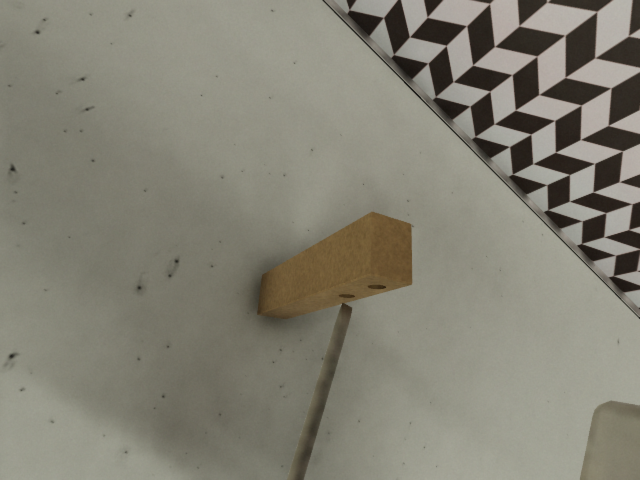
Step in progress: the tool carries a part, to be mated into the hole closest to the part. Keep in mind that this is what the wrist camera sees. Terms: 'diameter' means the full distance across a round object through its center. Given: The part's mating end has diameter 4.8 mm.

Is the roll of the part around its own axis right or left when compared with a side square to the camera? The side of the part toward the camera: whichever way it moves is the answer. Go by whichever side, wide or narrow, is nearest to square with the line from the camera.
right
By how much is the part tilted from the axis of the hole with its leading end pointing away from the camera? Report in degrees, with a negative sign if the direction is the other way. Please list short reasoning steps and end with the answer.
If it were straight, the part would be seen about 78° from end-on
It's seen about 70° from end-on
Its rear end leans 78 - 70 = 8° closer to the camera, so its leading end points farther from the camera
Answer: 8
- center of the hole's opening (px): x=346, y=296
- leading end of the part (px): x=347, y=305
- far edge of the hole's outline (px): x=346, y=297
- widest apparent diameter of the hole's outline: 16 px
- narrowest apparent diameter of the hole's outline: 4 px
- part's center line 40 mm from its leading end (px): x=312, y=423
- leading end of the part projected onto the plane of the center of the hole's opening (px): x=347, y=296
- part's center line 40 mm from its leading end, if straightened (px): x=342, y=429
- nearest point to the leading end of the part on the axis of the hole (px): x=346, y=305
